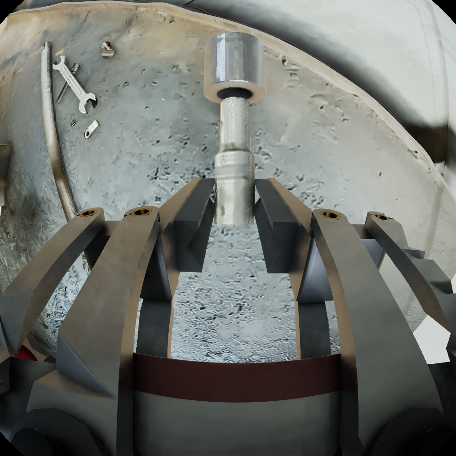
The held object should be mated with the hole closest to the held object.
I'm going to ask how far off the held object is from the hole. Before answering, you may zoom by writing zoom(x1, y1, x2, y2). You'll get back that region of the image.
zoom(150, 60, 320, 230)
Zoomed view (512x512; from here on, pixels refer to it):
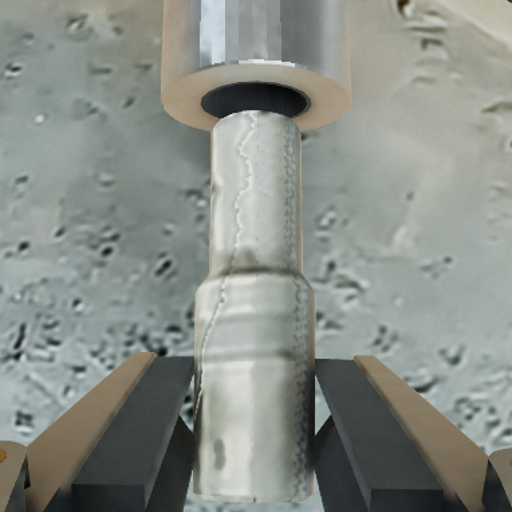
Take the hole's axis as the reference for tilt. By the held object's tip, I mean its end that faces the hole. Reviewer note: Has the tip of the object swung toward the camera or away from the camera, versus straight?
The tip has swung 7° away from the camera.
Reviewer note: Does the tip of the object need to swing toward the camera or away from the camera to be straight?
The tip needs to swing 7° toward the camera.
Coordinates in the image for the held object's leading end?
(256, 130)
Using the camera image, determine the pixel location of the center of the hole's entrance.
(256, 103)
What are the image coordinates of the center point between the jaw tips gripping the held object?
(254, 407)
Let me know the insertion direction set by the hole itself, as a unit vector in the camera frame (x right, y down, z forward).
[0.00, -0.98, -0.21]
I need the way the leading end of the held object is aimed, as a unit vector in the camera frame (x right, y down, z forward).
[0.01, -1.00, -0.09]
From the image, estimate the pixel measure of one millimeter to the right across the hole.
4.9
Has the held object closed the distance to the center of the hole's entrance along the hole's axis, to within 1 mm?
no
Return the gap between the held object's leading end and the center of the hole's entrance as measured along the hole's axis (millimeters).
6.0 mm
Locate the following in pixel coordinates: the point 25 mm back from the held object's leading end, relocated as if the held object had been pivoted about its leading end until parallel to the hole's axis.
(256, 244)
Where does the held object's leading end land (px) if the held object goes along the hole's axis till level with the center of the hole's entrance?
(256, 104)
